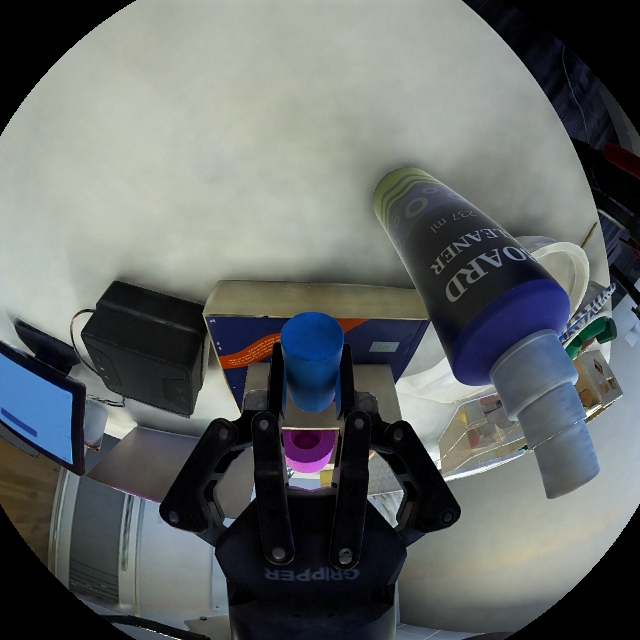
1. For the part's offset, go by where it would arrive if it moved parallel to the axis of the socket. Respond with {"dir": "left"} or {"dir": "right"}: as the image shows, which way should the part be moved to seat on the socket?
{"dir": "left"}

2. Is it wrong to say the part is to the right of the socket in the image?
No

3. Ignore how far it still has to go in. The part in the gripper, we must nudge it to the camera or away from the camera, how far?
Away from the camera, 5 mm.

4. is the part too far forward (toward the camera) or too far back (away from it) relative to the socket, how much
too far forward, 5 mm

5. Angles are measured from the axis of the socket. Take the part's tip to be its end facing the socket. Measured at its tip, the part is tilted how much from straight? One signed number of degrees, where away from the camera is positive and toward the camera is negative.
+3°

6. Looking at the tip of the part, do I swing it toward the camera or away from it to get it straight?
Toward

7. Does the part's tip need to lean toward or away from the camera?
It needs to lean toward the camera.
